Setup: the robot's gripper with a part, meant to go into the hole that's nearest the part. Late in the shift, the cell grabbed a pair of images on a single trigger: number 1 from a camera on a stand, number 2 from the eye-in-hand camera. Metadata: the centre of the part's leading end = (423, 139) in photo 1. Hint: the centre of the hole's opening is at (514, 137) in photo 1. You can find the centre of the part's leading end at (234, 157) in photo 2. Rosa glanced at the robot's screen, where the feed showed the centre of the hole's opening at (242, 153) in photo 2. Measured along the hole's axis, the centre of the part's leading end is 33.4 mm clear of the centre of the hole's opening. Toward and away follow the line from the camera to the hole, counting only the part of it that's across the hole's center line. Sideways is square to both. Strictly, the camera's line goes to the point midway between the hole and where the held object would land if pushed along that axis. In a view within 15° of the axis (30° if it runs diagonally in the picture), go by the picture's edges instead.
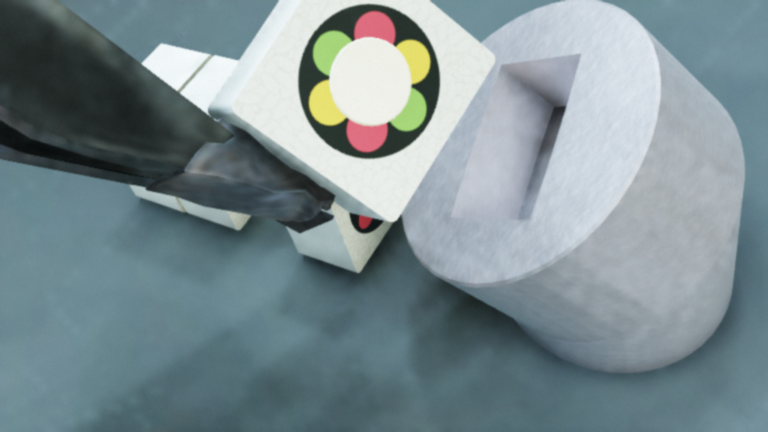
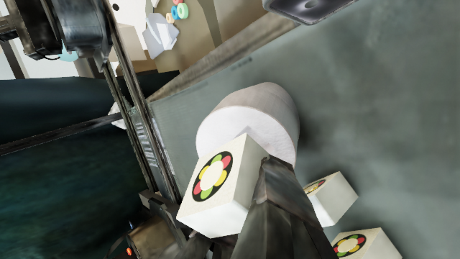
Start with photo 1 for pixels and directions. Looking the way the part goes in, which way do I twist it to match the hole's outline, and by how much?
Counterclockwise, 11.3°
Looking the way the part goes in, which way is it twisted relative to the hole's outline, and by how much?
Clockwise, 11.3°
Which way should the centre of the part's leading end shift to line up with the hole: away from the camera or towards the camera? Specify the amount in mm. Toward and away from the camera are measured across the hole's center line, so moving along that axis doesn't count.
Away, 17 mm
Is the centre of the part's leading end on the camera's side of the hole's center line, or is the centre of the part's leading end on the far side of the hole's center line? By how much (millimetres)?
Camera's side, 17 mm
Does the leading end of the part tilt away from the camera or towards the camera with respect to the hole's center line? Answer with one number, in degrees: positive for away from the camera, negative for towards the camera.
-15.7
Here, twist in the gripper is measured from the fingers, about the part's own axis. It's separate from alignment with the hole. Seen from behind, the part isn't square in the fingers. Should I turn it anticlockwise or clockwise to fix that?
anticlockwise
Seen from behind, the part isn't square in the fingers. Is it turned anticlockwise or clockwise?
clockwise
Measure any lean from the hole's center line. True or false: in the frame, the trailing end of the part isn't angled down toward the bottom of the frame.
True
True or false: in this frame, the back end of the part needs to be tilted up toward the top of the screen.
False
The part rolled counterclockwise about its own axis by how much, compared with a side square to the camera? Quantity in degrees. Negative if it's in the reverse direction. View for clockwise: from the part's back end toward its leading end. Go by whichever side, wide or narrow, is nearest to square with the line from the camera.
14.3
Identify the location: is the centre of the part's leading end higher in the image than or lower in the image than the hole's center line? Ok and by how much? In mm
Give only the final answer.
Lower, 12 mm
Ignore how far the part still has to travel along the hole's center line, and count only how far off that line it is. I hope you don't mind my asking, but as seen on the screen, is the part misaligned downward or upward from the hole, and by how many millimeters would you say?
Downward, 12 mm
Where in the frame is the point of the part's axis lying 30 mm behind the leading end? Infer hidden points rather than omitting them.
(303, 49)
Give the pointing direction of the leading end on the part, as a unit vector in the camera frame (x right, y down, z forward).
[0.76, 0.54, 0.36]
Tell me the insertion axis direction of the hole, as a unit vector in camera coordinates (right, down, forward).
[0.70, 0.40, 0.59]
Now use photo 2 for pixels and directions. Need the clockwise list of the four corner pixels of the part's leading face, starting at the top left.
(199, 158), (247, 131), (274, 156), (224, 177)
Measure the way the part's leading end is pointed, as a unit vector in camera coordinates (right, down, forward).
[0.20, -0.68, 0.71]
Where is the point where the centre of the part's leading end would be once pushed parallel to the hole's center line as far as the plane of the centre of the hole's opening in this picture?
(247, 129)
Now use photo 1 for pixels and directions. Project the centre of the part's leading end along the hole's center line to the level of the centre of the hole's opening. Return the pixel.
(524, 208)
